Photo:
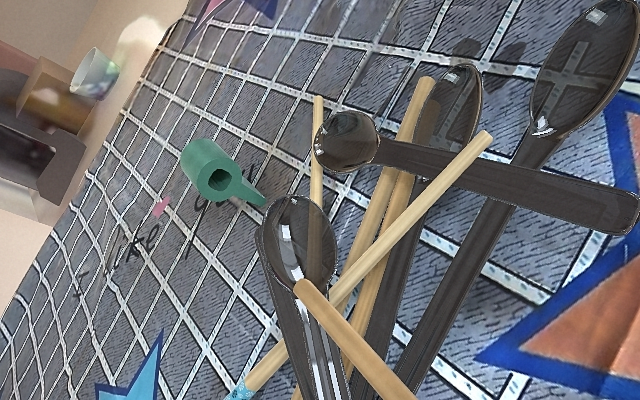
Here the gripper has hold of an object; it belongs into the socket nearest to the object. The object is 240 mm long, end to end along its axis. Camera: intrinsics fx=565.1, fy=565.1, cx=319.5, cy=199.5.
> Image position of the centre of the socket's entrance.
(220, 180)
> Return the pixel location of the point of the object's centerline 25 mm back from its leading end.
(328, 317)
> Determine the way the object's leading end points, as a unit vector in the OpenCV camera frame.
[-0.43, -0.33, 0.84]
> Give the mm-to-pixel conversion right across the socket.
1.7
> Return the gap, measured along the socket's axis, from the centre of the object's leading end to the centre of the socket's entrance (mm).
120.6
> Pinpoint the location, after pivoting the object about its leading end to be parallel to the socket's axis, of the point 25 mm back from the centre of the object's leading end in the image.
(330, 321)
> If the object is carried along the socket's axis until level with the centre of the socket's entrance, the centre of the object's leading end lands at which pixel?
(210, 178)
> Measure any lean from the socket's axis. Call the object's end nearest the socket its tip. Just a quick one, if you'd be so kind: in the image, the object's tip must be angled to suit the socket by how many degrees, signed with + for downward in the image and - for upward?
-4°
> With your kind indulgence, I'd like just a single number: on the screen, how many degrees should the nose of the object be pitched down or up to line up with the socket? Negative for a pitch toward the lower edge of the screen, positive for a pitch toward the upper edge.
+4°
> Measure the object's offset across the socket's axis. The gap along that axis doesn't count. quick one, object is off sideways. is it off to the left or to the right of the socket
to the left
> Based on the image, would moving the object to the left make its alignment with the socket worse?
Yes
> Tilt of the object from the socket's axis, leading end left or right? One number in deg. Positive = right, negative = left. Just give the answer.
2
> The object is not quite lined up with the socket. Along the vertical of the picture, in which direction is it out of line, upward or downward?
Upward
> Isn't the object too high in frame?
Yes
